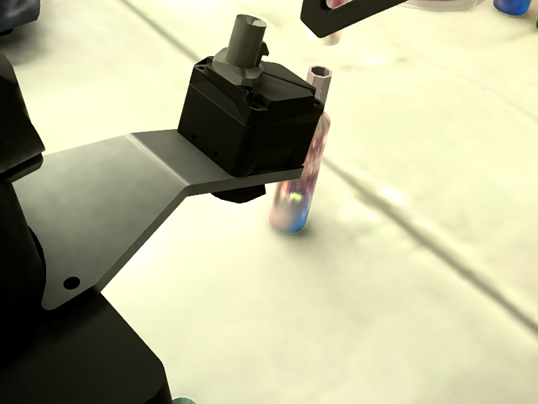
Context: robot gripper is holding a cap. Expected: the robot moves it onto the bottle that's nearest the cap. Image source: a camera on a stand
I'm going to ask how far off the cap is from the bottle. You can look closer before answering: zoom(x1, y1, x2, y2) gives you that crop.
zoom(270, 0, 380, 110)
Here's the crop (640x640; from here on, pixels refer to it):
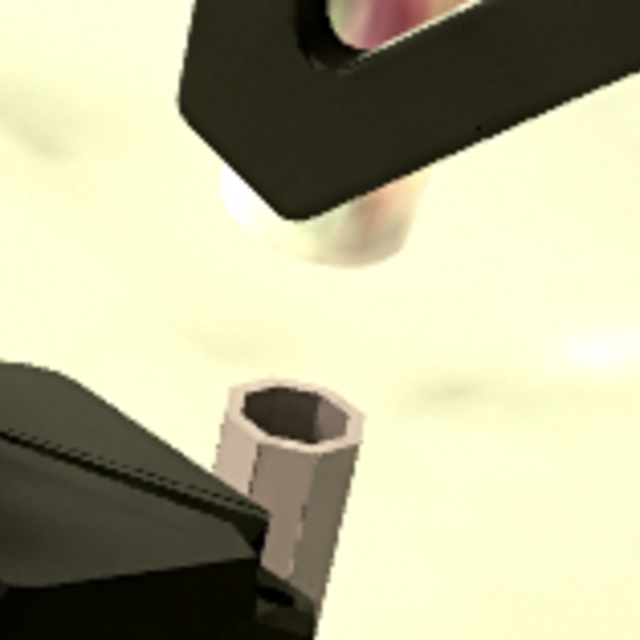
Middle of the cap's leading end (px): (311, 217)
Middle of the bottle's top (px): (295, 414)
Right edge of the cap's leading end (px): (404, 249)
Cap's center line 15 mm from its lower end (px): (368, 64)
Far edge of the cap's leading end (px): (322, 171)
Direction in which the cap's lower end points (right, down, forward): [-0.27, 0.71, 0.65]
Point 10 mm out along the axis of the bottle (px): (318, 311)
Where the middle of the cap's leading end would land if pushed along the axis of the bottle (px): (275, 380)
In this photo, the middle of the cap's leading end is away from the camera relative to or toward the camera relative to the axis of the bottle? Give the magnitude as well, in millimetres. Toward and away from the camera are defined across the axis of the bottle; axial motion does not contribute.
5.2 mm away
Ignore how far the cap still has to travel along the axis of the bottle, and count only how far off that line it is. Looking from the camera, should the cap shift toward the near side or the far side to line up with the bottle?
Near side
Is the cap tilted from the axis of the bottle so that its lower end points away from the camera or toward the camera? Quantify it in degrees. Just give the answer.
2° away
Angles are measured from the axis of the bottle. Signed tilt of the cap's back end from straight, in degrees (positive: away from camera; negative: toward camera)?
-2°
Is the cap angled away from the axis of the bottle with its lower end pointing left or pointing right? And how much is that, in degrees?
7° left
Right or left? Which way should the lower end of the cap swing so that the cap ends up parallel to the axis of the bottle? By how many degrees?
7° right
